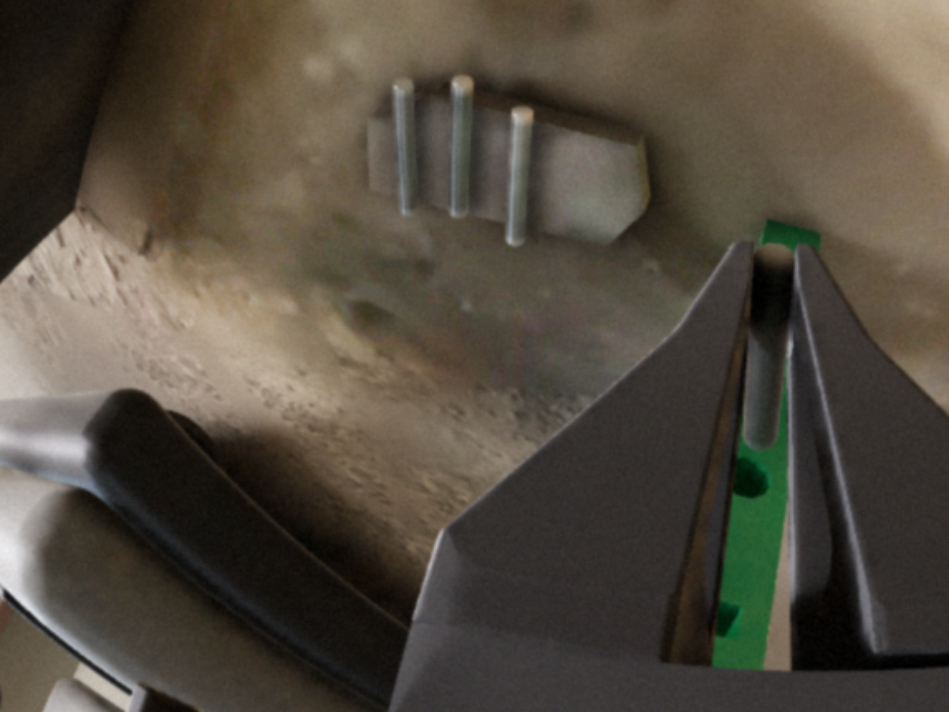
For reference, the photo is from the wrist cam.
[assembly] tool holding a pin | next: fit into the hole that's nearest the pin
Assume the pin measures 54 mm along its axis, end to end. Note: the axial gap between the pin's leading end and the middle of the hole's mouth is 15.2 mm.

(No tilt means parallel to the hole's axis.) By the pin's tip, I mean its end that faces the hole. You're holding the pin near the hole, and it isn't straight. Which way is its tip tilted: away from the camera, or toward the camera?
away
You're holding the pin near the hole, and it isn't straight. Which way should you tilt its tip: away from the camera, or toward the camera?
toward
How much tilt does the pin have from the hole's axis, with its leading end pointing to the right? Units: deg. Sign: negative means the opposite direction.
9
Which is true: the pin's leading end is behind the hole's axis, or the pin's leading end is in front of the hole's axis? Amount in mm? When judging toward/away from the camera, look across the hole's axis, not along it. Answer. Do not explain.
0.3 mm in front
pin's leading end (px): [759, 440]
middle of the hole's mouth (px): [747, 477]
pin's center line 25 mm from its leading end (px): [765, 368]
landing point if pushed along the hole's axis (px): [745, 477]
